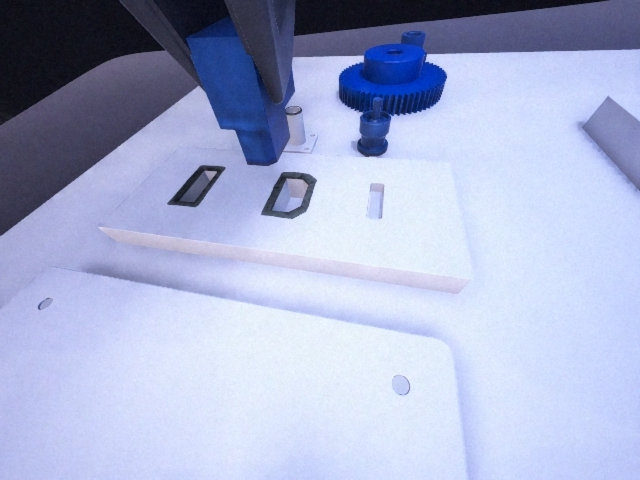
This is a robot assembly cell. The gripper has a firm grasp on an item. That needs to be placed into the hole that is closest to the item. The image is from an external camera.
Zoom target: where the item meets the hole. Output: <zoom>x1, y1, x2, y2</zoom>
<zoom>130, 20, 380, 270</zoom>
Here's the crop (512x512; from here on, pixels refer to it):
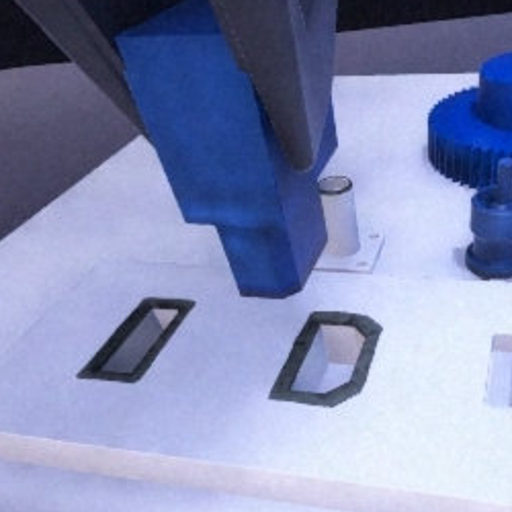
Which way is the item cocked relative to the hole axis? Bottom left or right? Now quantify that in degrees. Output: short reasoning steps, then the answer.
Bottom at (289, 262)
20 mm back along its center line: (245, 90)
If it were straight, that would be at (244, 89)
The difference has a component of 0.9 px right
At about 9.48 px/mm, that's 0.9 / 9.48 = 0.1 mm
Its upper end leans asin(0.1 / 20) = 0° that way
=> 0 degrees
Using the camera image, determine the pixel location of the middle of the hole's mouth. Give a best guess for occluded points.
(330, 354)
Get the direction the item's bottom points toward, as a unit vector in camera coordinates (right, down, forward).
[0.06, 0.60, 0.80]
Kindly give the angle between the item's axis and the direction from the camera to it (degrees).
60 degrees
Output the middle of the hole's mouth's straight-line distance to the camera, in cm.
8.3 cm
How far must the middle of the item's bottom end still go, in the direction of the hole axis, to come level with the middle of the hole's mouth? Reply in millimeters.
17.9 mm
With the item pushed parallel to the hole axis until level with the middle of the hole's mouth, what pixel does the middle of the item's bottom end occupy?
(314, 359)
